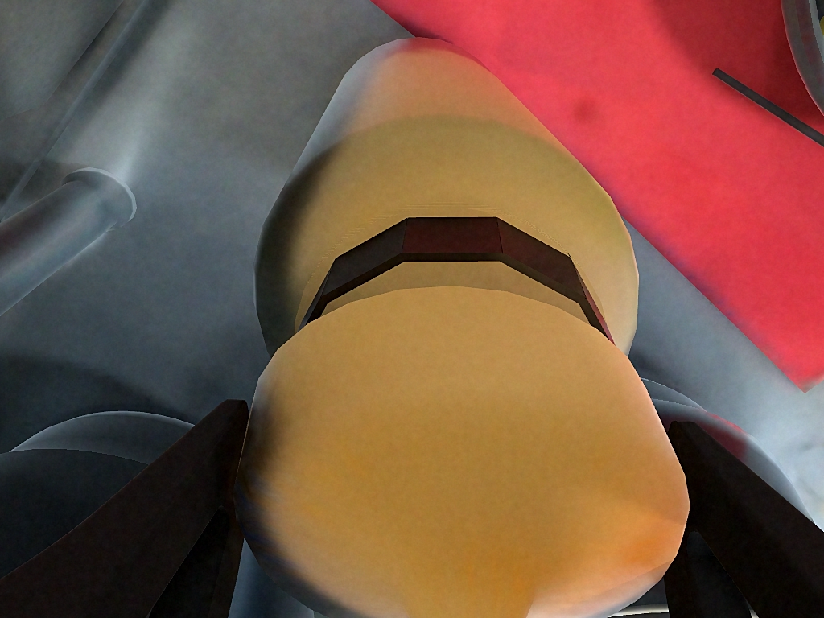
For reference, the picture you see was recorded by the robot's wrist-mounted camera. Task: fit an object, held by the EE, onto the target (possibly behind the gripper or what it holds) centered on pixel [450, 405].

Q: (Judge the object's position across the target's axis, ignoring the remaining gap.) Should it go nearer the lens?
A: Yes

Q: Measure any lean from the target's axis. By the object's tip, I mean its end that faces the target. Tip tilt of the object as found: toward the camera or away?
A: As found, the tip is tilted 11° toward the camera.

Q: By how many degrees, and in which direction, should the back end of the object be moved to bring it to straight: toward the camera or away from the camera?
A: 11°, toward the camera

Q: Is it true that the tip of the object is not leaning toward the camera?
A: No
